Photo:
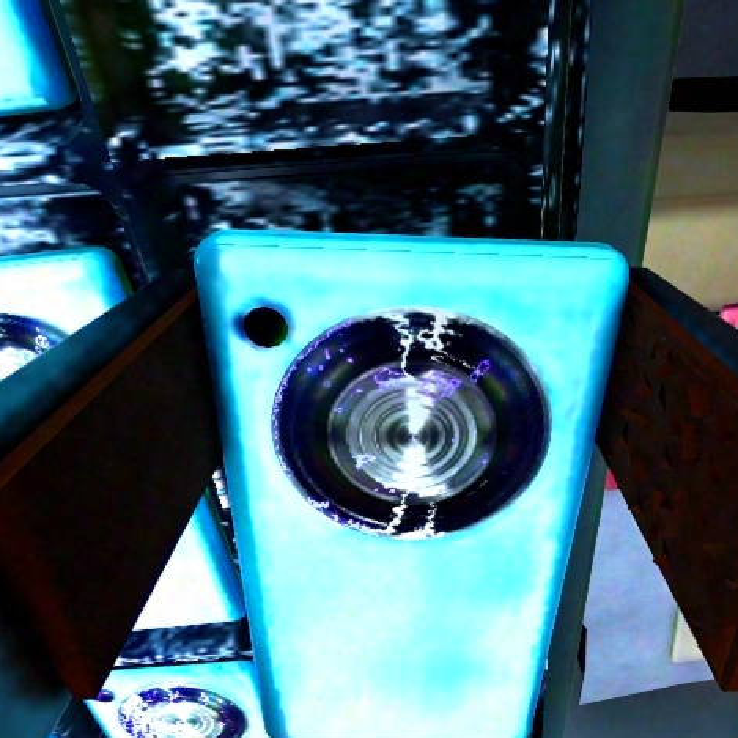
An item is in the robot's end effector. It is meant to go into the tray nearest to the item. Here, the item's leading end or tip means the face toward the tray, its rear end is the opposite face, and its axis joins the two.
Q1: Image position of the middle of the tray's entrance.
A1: [371, 459]
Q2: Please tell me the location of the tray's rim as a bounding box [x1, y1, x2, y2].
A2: [124, 145, 534, 649]
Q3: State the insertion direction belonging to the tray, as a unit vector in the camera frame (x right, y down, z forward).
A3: [-0.04, -0.50, 0.86]
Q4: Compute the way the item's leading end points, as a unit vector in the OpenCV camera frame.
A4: [-0.02, -0.48, 0.88]
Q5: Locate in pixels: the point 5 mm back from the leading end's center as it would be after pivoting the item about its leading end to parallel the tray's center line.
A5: [405, 557]
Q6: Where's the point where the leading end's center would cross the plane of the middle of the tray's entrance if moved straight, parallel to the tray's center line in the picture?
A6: [404, 438]
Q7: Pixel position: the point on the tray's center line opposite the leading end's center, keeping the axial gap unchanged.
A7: [364, 558]
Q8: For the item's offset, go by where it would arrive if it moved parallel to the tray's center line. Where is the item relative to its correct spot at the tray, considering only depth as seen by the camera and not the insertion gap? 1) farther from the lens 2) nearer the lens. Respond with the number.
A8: 2
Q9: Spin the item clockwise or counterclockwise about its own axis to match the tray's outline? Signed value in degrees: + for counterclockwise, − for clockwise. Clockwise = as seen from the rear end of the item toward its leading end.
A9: 6.2
